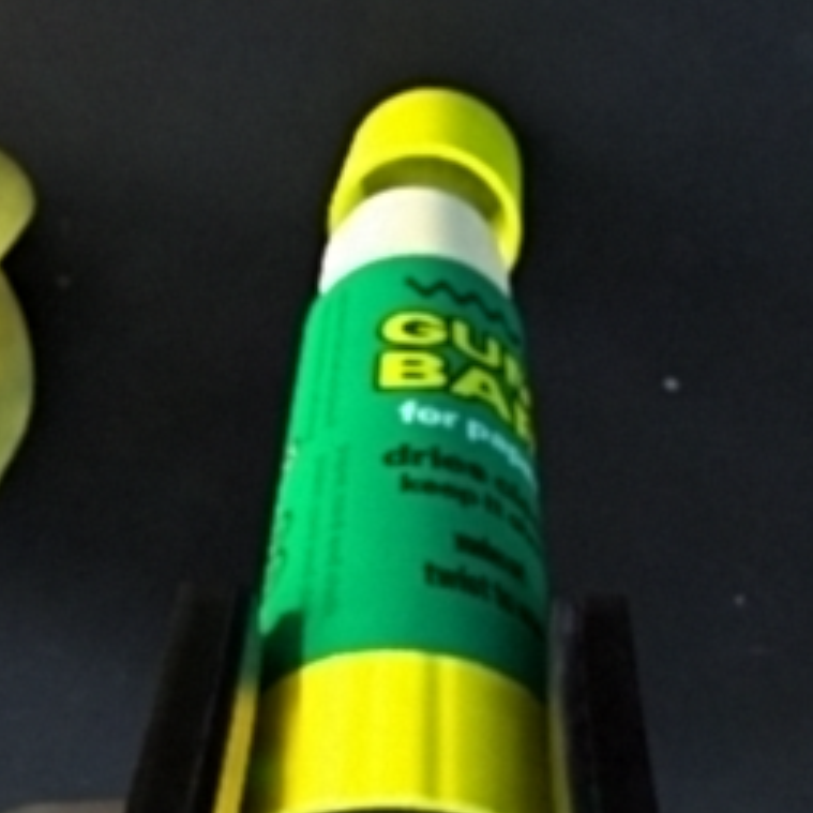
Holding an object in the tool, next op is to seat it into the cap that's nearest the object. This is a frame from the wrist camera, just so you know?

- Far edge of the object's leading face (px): (403, 324)
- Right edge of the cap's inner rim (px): (508, 247)
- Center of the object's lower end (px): (416, 257)
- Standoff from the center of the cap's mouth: 12.5 mm
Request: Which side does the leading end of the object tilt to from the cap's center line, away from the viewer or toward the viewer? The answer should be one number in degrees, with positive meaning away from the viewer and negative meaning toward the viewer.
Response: -4
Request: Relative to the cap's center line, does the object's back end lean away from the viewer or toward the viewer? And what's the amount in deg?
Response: 4° away
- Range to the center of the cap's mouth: 21.4 cm
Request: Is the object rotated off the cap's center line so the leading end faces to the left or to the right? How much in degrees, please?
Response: 4° left
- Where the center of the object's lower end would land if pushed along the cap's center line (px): (422, 223)
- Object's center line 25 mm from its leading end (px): (413, 350)
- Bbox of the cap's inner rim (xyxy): [338, 152, 510, 308]
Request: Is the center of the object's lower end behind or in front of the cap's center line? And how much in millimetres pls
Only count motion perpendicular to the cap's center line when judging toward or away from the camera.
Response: 1.5 mm in front
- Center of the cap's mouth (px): (423, 232)
